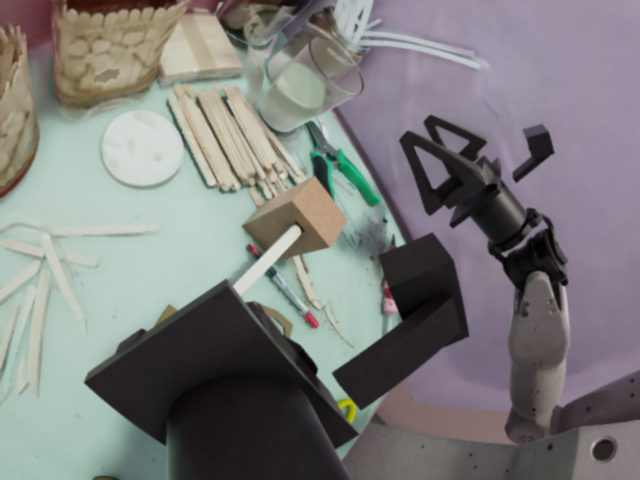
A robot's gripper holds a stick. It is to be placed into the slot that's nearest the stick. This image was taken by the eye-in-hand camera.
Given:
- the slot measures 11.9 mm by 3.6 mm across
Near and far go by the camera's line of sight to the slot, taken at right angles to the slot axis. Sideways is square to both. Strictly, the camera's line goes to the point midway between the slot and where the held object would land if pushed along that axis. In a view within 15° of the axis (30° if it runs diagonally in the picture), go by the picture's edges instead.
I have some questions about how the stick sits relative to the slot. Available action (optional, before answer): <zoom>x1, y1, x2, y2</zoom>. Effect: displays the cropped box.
<zoom>250, 180, 350, 280</zoom>
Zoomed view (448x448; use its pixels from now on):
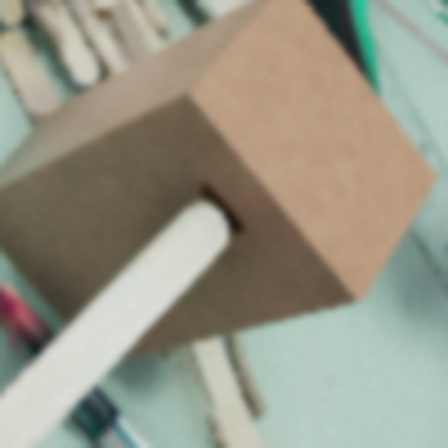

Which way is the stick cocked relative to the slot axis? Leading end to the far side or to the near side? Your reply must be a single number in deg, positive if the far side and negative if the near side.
1

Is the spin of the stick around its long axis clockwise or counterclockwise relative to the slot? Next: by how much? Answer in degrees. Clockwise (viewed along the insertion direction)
Can't tell exactly from this view: somewhere between 4 degrees clockwise and 29 degrees counterclockwise. I'd look again from closer, or from another side.

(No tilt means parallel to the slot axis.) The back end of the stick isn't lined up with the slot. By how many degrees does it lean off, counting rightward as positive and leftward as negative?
-6°

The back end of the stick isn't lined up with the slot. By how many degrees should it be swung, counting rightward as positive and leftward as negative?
+6°

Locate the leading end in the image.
(218, 213)

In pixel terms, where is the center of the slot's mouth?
(222, 209)

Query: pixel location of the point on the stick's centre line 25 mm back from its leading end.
(139, 295)

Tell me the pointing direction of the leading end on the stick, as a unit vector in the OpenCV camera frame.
[0.52, -0.60, 0.61]

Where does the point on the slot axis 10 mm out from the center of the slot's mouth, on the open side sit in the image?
(195, 244)

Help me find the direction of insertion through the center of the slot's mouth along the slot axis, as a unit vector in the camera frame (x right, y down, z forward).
[0.45, -0.66, 0.60]

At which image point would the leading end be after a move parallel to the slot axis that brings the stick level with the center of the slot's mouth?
(221, 210)
